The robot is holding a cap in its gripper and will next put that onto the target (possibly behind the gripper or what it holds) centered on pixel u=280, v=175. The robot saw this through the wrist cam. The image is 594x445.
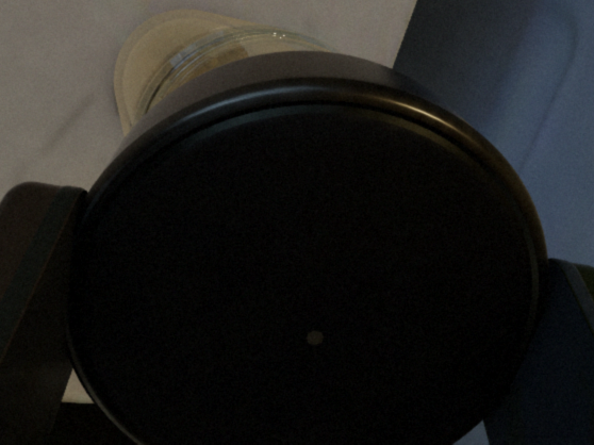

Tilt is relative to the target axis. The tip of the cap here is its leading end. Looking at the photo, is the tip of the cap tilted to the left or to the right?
To the right.

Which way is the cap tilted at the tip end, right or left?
Right

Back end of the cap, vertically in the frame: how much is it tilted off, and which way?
3°, down

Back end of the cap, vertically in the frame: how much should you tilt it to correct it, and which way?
3°, up

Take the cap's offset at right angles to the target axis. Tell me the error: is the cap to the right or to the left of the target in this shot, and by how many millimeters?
To the left, 6 millimeters
